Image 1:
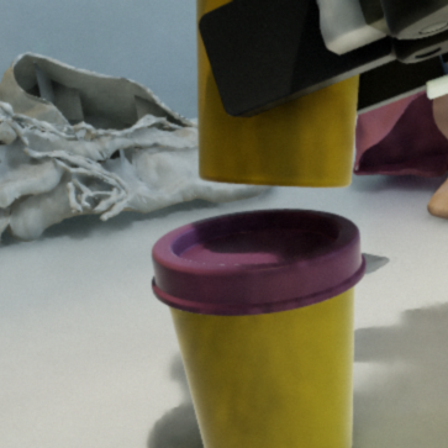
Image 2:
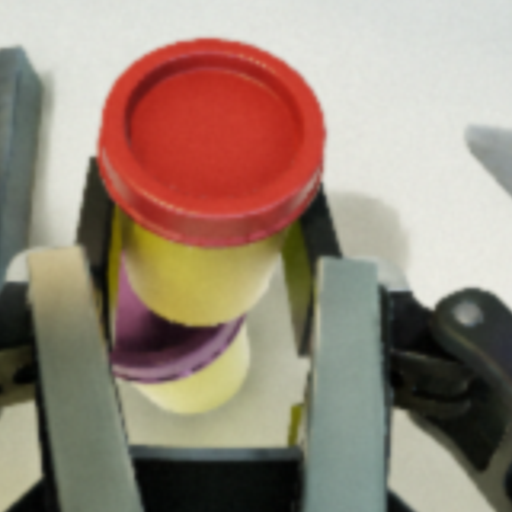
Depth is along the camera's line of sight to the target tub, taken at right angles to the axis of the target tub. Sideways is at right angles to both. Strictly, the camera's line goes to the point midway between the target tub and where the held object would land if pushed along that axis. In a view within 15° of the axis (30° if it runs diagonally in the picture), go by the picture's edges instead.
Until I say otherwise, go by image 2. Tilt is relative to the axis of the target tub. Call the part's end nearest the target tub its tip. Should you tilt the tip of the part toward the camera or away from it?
toward

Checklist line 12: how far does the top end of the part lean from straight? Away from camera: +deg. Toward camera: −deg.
-7°

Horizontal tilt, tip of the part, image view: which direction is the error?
Left

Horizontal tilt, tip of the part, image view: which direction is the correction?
Right

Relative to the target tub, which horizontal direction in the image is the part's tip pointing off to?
Left

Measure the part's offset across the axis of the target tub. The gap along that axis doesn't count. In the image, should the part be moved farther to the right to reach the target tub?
No

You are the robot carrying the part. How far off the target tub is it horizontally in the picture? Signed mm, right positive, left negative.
+13.6 mm
